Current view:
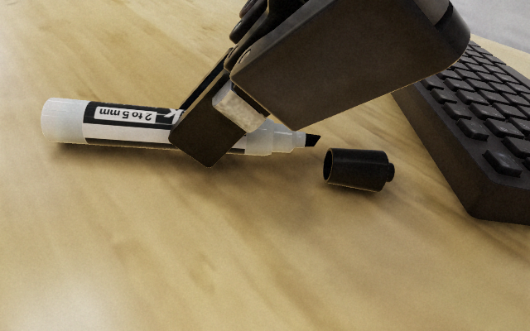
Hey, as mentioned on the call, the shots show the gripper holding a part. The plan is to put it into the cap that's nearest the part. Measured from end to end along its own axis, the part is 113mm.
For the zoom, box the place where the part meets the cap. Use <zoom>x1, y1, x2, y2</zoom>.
<zoom>240, 60, 380, 200</zoom>
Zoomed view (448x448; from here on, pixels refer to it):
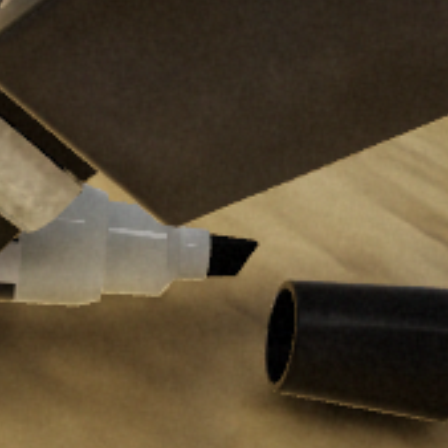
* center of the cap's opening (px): [280, 335]
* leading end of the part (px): [256, 252]
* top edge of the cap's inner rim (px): [286, 287]
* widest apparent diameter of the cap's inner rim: 96 px
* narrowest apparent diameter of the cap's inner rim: 26 px
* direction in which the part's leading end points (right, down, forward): [1.00, 0.08, 0.06]
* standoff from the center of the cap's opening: 5 mm
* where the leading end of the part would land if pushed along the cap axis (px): [289, 257]

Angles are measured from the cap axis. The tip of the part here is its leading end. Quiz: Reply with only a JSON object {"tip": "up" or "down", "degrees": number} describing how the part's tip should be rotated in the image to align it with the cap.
{"tip": "down", "degrees": 2}

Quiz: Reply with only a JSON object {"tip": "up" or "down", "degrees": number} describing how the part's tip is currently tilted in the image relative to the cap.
{"tip": "up", "degrees": 2}
